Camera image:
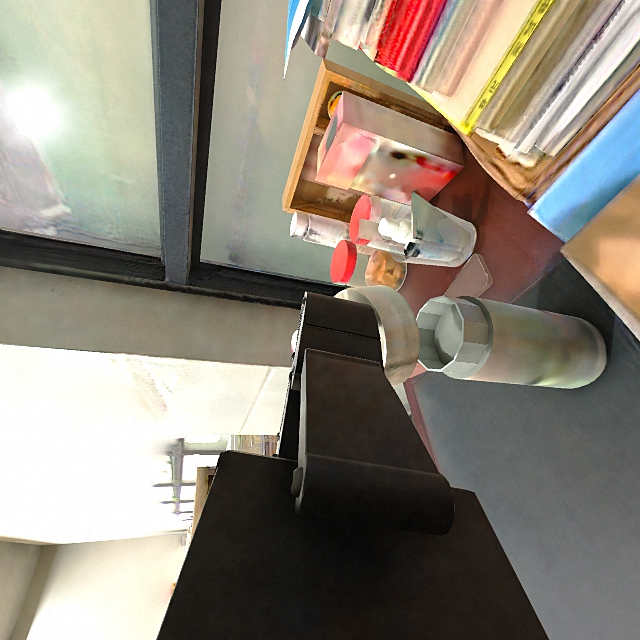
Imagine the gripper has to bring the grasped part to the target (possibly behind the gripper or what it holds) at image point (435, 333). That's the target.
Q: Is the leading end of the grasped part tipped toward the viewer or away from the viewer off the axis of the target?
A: away

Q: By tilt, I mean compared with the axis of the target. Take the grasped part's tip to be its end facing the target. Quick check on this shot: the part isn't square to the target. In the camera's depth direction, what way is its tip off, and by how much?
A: Away from the camera, 13.3°

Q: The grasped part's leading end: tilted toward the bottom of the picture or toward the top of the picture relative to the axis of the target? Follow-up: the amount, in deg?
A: 12.6° up

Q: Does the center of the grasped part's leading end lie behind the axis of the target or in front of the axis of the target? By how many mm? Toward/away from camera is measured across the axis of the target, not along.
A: 18.5 mm in front

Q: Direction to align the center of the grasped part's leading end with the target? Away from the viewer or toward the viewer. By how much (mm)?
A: 18.5 mm away
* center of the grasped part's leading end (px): [379, 335]
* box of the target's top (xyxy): [412, 296, 463, 371]
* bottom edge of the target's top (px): [430, 371]
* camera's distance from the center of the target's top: 24.3 cm
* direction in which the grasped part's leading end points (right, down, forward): [0.85, -0.10, 0.52]
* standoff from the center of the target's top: 54.9 mm
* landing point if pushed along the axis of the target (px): [452, 345]
